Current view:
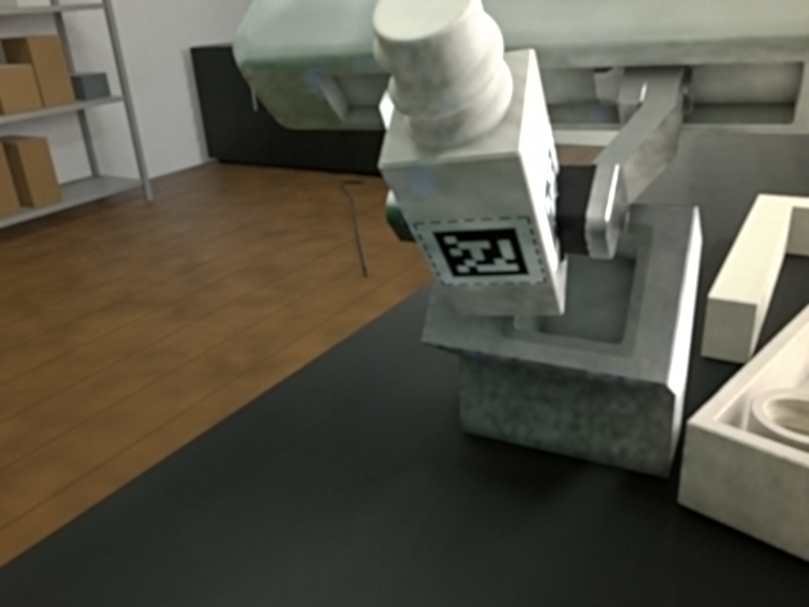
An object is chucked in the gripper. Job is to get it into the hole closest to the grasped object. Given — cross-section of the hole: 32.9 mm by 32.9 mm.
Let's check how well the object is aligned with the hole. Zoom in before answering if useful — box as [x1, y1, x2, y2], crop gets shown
[290, 0, 790, 500]
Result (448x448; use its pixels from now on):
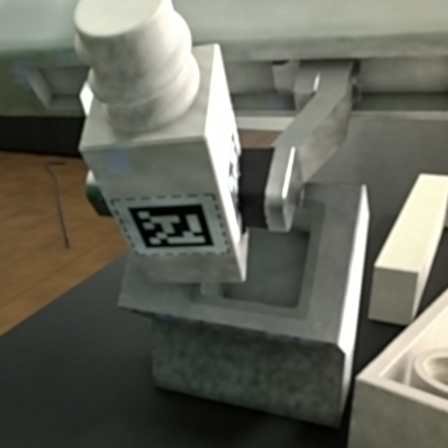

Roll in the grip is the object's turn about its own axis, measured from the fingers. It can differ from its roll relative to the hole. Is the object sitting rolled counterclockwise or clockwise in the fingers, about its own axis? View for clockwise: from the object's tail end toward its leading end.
Counterclockwise

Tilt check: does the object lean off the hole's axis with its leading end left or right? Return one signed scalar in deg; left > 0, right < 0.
5

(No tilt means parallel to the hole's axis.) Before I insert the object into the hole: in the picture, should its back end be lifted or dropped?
Dropped

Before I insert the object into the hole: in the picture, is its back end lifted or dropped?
Lifted

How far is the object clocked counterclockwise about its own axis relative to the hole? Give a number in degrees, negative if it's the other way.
10

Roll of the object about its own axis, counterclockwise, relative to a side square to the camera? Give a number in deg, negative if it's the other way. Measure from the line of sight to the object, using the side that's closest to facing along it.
-20
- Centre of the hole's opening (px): (255, 253)
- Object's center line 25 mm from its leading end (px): (182, 193)
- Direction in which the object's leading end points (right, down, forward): [0.31, 0.51, 0.80]
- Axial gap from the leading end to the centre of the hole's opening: 20.9 mm
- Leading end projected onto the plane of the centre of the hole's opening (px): (215, 256)
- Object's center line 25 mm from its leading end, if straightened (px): (174, 221)
